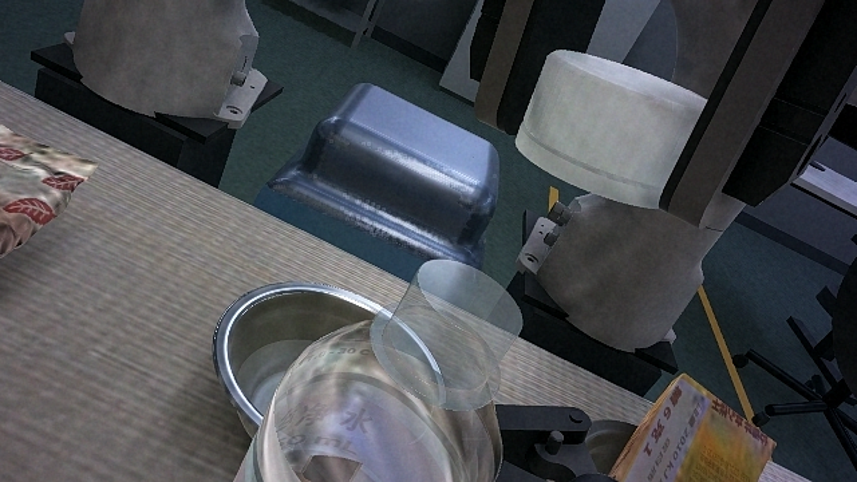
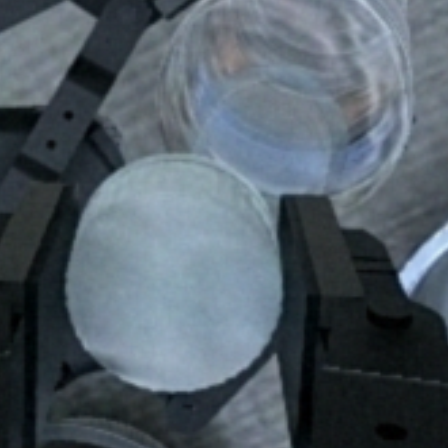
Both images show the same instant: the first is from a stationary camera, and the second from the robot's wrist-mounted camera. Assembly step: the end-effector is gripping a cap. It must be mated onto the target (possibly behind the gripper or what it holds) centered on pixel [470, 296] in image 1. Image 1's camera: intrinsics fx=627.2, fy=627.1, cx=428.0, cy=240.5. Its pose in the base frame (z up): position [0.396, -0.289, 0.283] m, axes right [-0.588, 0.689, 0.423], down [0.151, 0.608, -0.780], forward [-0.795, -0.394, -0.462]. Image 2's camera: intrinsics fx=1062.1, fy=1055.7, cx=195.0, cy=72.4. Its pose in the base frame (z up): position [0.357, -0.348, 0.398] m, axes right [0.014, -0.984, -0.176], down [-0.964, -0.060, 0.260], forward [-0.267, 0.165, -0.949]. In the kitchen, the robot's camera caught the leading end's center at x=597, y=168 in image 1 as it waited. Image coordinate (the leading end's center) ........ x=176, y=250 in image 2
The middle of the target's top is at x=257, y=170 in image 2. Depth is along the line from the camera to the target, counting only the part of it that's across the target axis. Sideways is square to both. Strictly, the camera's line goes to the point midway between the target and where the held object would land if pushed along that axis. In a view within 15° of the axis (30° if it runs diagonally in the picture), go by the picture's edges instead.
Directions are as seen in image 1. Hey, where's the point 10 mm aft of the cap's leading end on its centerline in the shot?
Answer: x=620, y=115
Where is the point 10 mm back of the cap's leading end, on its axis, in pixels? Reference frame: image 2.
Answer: x=174, y=277
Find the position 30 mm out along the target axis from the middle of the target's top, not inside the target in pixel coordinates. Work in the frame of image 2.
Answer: x=234, y=237
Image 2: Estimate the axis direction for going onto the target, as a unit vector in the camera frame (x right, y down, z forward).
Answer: [0.18, -0.26, 0.95]
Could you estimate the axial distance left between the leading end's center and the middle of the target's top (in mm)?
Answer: 37.5
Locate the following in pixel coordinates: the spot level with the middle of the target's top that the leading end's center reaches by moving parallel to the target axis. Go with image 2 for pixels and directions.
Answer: x=216, y=165
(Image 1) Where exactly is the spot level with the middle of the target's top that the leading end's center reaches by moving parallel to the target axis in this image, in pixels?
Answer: x=496, y=321
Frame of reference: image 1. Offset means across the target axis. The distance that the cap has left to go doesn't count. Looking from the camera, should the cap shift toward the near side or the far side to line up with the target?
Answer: Far side
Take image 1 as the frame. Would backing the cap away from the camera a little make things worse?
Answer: No
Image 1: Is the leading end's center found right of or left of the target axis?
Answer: Right
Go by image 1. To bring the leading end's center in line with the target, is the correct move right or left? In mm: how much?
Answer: 7.2 mm left
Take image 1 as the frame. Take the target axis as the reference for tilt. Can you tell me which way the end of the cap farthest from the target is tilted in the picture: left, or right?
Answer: Left
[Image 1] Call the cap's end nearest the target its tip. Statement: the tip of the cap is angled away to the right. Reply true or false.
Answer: true
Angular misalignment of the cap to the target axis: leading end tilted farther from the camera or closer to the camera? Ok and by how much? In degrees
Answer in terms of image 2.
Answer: 6° farther
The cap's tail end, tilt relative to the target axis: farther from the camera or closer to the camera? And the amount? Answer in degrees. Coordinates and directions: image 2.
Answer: 6° closer
